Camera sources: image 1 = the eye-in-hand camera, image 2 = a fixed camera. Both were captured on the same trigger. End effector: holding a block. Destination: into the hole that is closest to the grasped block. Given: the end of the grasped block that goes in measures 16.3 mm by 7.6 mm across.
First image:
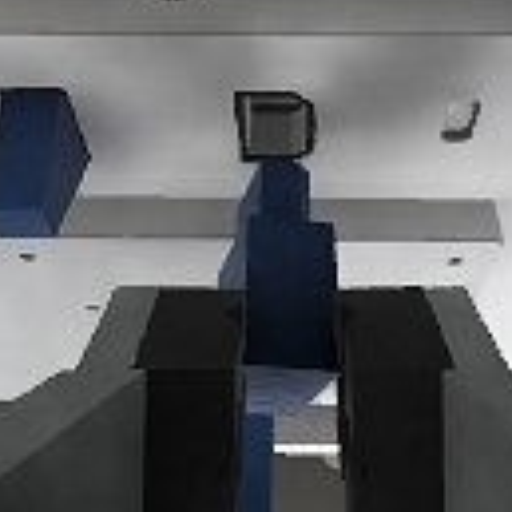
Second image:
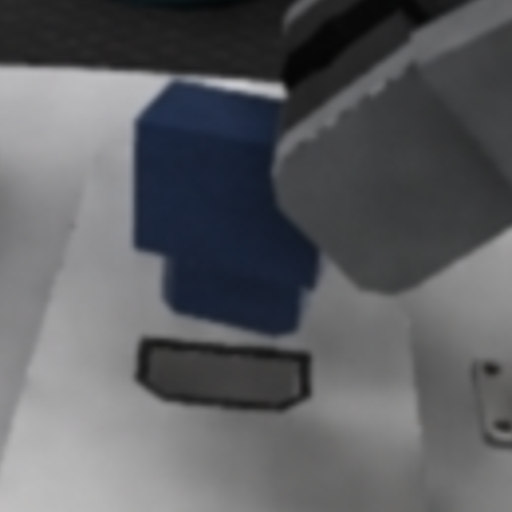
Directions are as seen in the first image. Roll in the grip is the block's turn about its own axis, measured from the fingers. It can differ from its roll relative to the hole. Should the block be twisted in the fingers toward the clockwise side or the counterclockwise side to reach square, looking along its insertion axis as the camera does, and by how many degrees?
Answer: the counterclockwise side, 14 degrees
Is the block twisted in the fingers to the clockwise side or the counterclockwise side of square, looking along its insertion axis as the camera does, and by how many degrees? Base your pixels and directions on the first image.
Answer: the clockwise side, 14 degrees
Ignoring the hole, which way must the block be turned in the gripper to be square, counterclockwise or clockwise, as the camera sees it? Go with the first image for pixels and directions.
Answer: It must be turned counterclockwise in the gripper.
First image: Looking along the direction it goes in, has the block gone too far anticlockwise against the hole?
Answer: No
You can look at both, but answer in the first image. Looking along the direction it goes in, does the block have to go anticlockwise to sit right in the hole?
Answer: Yes
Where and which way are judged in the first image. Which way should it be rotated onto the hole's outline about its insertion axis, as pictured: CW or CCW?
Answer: CCW
